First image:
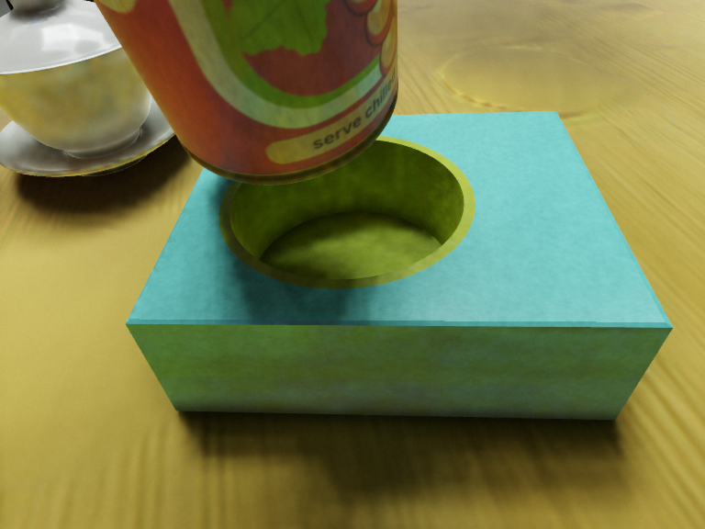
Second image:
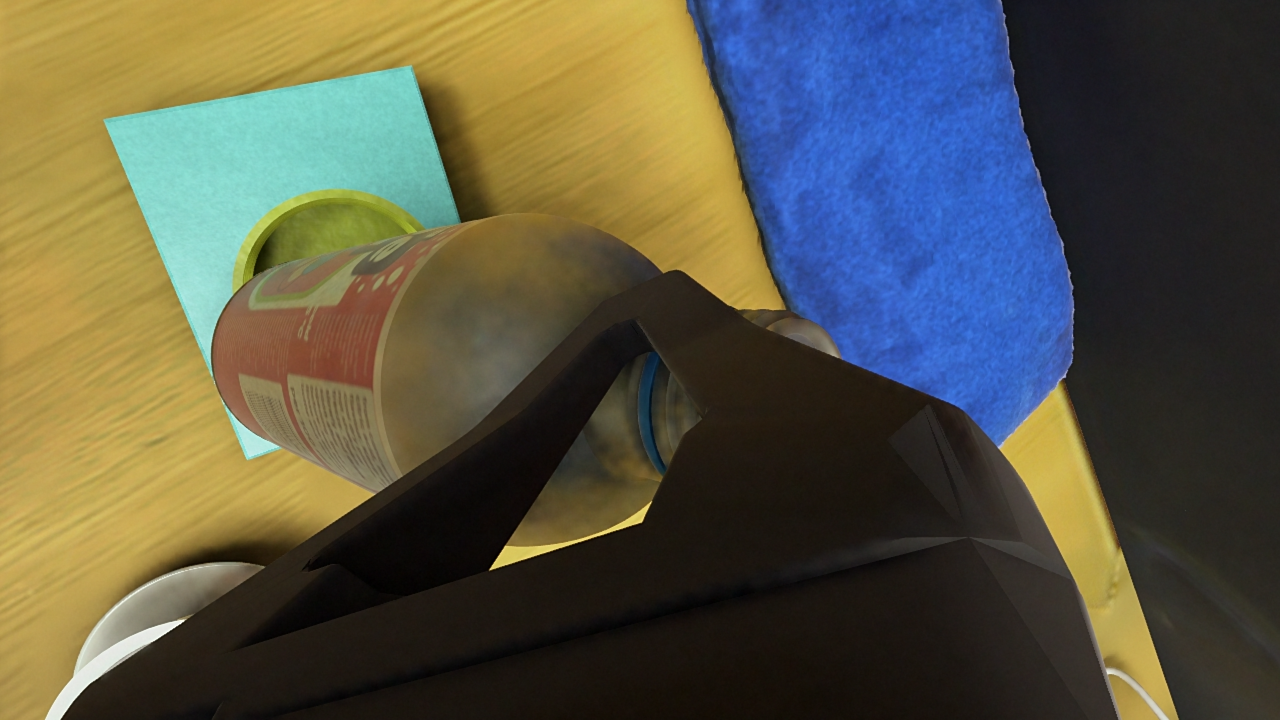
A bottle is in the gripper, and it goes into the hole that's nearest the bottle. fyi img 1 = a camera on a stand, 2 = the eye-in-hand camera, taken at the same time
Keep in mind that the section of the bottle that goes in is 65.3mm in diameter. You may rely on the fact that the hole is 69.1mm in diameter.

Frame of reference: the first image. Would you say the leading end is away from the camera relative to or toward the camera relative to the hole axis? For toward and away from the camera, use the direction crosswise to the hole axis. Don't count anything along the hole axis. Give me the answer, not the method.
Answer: away

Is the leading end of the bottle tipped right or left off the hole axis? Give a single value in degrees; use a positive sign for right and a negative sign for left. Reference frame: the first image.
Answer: 5

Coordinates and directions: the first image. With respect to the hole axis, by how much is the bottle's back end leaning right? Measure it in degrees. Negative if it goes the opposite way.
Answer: -5

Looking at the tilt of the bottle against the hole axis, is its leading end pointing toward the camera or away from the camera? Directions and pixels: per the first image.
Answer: away

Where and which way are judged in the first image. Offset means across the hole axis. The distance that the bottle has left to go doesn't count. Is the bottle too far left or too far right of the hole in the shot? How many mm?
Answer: Left, 14 mm

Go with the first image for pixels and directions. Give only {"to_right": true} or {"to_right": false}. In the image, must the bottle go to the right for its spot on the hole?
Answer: {"to_right": true}

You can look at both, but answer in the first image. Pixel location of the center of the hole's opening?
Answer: [346, 197]

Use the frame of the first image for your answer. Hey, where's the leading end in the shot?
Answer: [285, 94]

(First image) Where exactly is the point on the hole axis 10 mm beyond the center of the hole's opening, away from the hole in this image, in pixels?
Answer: [343, 168]

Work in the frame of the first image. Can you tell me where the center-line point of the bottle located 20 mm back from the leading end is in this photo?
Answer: [267, 34]

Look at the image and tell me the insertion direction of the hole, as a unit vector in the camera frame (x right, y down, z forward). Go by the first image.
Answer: [0.05, 0.72, 0.69]

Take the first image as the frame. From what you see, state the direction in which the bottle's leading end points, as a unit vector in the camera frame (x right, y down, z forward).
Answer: [0.10, 0.46, 0.88]

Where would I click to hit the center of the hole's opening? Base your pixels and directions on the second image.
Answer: [347, 291]

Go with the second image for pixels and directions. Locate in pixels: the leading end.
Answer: [319, 354]

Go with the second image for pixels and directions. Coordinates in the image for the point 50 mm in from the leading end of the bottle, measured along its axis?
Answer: [376, 361]

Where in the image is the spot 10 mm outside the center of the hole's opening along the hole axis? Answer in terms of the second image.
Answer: [347, 292]

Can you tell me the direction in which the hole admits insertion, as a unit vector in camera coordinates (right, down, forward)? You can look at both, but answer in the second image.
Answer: [-0.40, -0.13, 0.91]

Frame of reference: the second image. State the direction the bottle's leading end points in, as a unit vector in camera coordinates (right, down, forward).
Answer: [-0.67, -0.04, 0.74]

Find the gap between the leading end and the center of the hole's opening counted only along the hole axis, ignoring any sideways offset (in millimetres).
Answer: 25 mm

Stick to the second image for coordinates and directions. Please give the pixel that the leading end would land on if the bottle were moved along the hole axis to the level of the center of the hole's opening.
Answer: [321, 346]

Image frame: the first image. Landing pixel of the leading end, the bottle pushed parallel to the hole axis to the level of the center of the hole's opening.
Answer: [296, 170]
